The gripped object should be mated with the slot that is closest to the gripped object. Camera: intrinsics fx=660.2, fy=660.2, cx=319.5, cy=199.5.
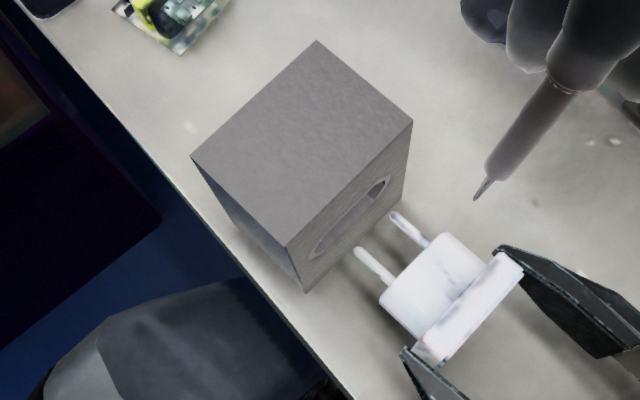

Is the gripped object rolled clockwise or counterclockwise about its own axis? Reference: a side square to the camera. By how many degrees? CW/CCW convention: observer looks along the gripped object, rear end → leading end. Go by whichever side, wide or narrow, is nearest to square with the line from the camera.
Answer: 18° clockwise

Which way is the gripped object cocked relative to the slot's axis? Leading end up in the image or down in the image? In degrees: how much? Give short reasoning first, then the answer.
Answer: Leading end at [373, 230]
30 mm back along its center line: [436, 287]
If it were straight, that would be at [436, 287]
The difference has a component of 0.4 px up in the image
At about 2.89 px/mm, that's 0.4 / 2.89 = 0.1 mm
Its rear end leans asin(0.1 / 30) = 0° that way
So: 0°

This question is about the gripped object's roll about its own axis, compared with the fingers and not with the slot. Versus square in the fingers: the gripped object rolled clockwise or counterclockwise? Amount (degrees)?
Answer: 4° clockwise

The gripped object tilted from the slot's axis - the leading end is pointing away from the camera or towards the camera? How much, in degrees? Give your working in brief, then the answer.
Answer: If it were straight, the gripped object would be seen about 79° from end-on
It's seen about 80° from end-on
Its rear end leans 80 - 79 = 1° away from the camera, so its leading end points towards the camera
So: 1° towards
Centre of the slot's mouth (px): [350, 217]
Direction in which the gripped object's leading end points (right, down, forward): [-0.71, -0.65, 0.27]

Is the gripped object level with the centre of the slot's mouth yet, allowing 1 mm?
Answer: No
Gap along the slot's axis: 9.4 mm
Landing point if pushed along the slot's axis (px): [354, 213]
